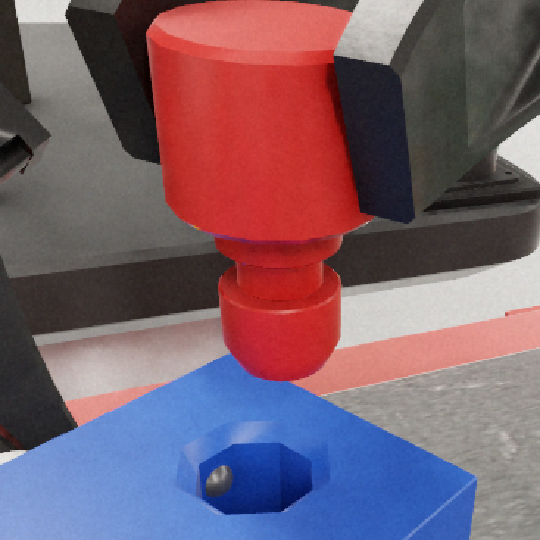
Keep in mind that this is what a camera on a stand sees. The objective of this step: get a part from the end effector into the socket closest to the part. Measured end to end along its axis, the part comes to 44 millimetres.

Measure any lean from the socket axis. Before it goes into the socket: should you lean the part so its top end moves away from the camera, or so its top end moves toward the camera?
away

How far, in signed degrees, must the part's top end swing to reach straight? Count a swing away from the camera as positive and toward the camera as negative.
+2°

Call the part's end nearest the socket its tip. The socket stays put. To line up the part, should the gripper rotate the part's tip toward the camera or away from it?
Rotate the tip 2° toward the camera.

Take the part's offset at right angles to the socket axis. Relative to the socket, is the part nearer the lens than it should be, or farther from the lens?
Farther

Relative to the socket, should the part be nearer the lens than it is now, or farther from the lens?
Nearer

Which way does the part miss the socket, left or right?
right
